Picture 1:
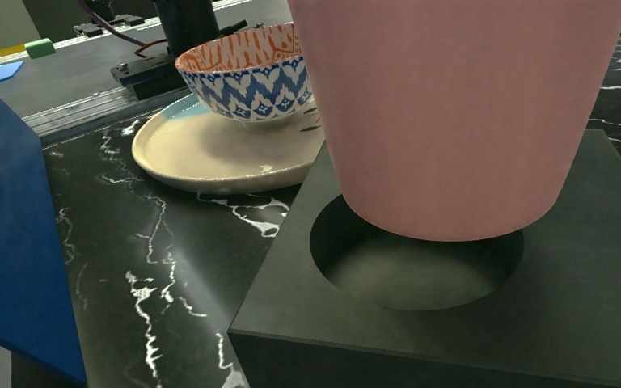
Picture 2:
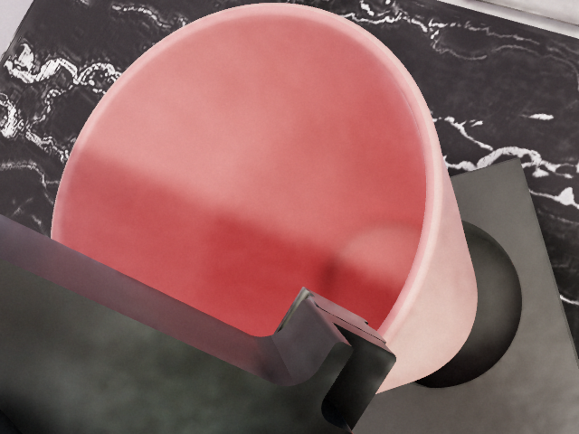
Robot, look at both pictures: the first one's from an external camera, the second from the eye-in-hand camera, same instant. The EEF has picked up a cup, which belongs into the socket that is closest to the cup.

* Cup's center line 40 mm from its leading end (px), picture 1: (444, 36)
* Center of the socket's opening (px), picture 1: (410, 229)
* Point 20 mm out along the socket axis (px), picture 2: (419, 291)
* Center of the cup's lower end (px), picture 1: (441, 176)
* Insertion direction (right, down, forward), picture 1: [0.16, 0.82, 0.55]
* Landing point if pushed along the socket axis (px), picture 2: (407, 305)
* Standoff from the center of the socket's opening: 20.3 mm
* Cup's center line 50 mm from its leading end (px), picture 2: (350, 273)
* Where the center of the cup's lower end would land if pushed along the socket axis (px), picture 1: (441, 229)
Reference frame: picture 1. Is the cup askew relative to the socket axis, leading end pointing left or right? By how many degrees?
0°
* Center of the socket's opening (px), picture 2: (431, 299)
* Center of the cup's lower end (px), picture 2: (394, 297)
